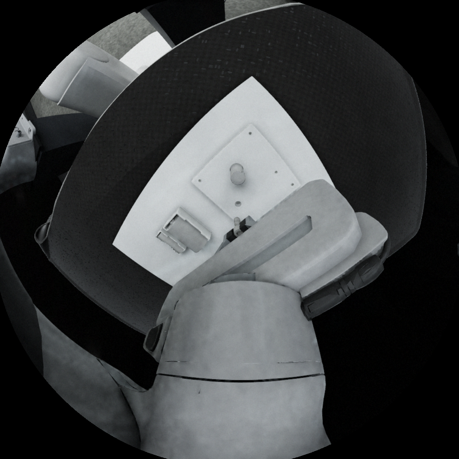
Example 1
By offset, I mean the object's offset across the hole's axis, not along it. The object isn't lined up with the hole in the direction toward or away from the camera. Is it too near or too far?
Too far
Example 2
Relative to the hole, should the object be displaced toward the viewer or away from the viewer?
Toward the viewer
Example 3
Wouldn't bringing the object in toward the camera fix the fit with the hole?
Yes
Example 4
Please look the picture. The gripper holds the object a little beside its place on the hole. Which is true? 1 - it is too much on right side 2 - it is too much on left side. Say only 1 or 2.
2
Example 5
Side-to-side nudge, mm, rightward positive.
3.5 mm
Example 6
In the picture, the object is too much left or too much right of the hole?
Too much left
